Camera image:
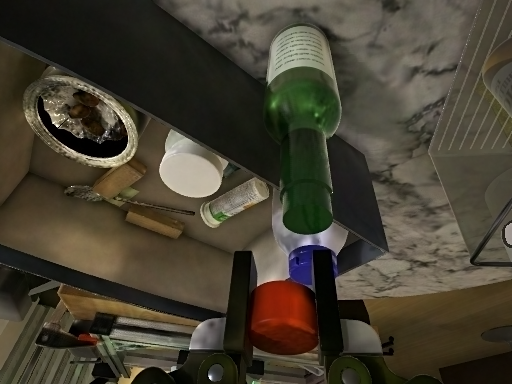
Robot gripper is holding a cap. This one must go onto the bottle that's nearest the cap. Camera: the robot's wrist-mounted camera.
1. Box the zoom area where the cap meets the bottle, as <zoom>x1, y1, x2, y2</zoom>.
<zoom>190, 170, 400, 380</zoom>
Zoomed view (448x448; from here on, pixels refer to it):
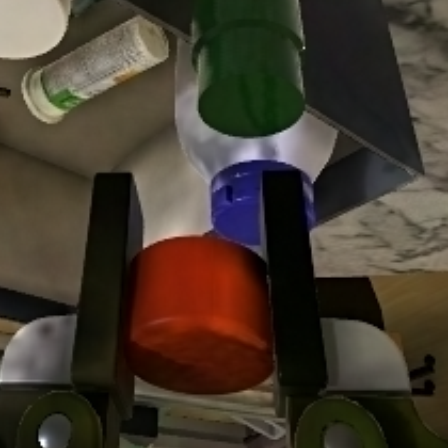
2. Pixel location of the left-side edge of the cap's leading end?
(127, 276)
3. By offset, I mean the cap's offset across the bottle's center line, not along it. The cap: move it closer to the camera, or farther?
Closer
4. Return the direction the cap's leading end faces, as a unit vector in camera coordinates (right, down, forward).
[0.08, -0.64, 0.77]
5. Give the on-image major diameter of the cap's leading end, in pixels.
145 px
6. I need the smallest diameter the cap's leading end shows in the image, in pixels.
80 px
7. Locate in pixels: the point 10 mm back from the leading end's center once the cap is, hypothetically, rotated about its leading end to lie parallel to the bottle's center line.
(198, 335)
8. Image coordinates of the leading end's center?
(199, 277)
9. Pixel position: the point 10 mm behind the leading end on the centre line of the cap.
(198, 331)
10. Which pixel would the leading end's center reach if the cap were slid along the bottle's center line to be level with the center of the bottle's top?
(201, 112)
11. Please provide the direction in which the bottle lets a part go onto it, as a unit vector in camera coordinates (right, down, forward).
[0.07, -0.74, 0.67]
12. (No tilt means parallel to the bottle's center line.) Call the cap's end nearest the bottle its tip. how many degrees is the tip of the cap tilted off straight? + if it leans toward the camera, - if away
-8°
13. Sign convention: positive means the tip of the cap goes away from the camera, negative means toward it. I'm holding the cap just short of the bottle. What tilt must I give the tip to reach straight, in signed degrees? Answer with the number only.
-8
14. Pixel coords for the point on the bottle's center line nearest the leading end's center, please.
(259, 275)
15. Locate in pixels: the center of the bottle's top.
(250, 107)
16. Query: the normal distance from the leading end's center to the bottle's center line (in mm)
10.6 mm
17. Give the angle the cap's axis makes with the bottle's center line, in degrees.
8°
